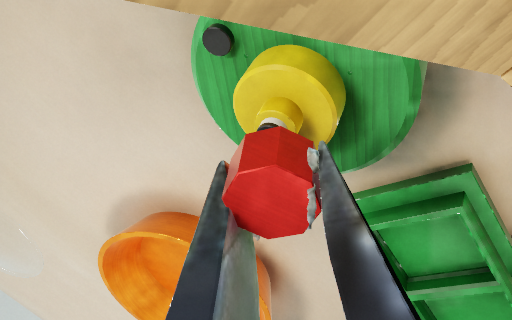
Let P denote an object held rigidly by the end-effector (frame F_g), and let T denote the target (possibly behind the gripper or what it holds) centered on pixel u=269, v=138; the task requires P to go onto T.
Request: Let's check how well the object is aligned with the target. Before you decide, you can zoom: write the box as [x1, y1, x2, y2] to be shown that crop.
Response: [220, 90, 380, 250]
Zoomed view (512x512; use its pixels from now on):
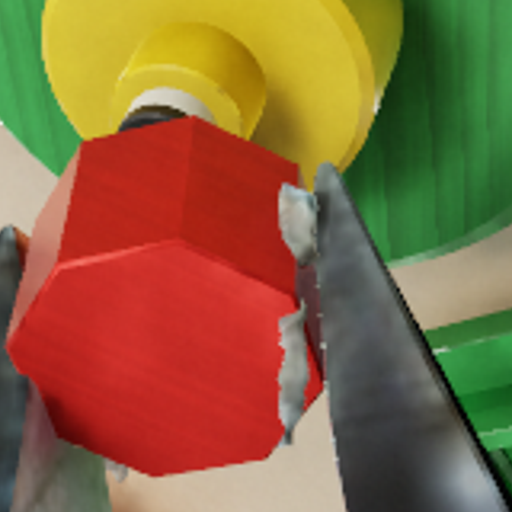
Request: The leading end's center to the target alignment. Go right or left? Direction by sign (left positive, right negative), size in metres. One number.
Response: 0.0043
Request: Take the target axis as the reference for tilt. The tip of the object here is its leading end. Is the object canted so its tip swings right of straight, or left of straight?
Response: Left
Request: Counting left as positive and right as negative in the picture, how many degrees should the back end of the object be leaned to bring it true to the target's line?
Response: 11°
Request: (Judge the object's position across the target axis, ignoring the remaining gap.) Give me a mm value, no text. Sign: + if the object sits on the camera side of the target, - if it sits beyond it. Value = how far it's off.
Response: 5.0
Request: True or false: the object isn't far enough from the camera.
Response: True
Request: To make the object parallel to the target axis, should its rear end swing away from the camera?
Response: yes
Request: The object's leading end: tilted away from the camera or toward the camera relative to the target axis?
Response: away
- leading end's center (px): (181, 233)
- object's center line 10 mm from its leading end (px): (170, 322)
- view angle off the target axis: 42°
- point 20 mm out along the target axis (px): (72, 318)
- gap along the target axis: 0.0121 m
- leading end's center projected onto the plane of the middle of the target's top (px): (228, 137)
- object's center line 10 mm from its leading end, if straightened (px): (137, 323)
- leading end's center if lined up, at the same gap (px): (108, 249)
